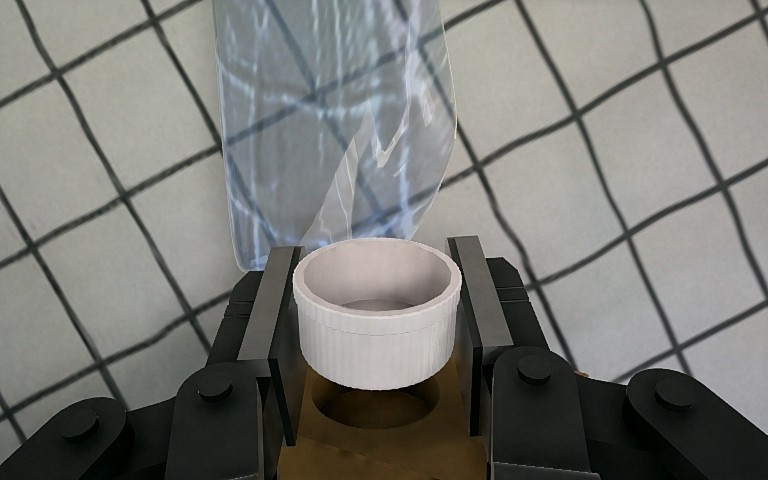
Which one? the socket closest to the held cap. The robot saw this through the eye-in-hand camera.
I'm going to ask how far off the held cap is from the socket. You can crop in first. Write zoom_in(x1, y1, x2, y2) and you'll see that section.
zoom_in(200, 100, 580, 480)
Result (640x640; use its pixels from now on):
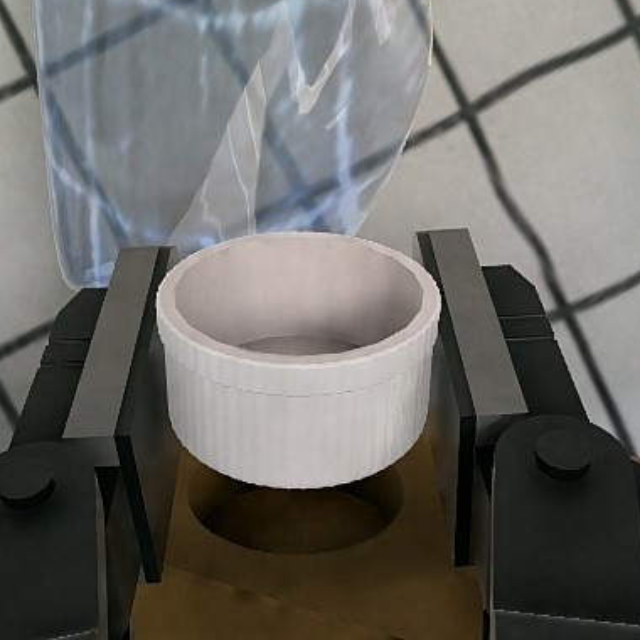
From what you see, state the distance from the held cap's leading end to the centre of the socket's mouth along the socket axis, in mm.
23
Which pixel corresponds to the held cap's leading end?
(298, 409)
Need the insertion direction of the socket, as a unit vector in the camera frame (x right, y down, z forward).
[-0.01, 0.95, 0.30]
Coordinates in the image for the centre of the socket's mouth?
(296, 486)
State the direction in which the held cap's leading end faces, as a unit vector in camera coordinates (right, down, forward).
[-0.01, 0.91, 0.42]
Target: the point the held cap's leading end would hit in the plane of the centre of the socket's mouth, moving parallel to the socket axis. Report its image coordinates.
(297, 570)
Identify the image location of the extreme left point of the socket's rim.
(187, 486)
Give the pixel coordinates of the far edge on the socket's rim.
(296, 432)
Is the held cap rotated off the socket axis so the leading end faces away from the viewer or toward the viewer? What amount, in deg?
7° away
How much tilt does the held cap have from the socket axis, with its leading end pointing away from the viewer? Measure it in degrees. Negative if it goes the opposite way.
7
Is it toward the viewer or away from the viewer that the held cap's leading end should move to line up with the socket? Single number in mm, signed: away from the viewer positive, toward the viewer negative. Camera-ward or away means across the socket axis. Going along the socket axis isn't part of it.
19
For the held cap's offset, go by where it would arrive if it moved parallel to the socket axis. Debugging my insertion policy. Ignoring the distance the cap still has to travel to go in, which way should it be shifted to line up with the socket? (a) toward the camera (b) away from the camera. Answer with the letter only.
b
